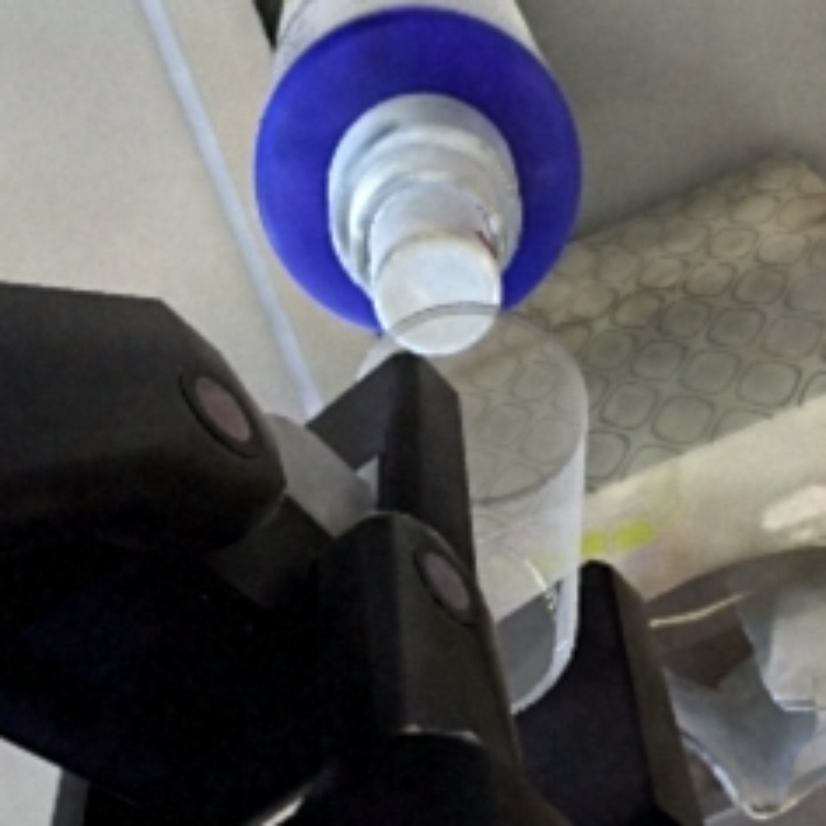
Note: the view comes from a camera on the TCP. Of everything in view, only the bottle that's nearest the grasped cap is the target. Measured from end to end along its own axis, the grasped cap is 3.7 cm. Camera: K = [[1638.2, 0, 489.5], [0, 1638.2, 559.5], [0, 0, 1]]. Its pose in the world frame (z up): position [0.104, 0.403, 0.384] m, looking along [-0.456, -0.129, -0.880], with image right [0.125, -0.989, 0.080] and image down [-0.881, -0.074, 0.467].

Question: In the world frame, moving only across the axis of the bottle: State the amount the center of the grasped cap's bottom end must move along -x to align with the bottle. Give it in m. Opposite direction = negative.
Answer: +0.0040

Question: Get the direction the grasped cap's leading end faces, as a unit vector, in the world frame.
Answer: [0.13, -0.11, -0.98]

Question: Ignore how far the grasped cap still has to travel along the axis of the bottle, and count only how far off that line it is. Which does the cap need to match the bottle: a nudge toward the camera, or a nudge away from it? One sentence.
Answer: It needs a nudge away from the camera.

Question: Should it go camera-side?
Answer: No.

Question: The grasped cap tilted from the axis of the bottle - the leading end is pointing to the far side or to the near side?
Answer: Near side

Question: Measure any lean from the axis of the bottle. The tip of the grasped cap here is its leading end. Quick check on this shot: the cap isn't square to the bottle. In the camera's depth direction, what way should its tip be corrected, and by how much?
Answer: Away from the camera, 6°

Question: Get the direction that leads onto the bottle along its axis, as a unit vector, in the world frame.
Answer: [0.00, 0.00, -1.00]

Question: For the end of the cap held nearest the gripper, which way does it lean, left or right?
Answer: left

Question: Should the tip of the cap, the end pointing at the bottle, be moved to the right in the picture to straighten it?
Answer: No

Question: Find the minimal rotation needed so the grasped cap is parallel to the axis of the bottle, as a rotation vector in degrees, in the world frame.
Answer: [6, 8, 0]
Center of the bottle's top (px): x=438, y=296
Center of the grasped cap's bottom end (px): x=470, y=407
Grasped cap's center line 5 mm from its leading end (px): x=467, y=433
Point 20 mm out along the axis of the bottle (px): x=447, y=353
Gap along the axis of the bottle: 0.0454 m
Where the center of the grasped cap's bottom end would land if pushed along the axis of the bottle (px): x=445, y=266
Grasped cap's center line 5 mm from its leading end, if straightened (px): x=474, y=428
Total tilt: 10°
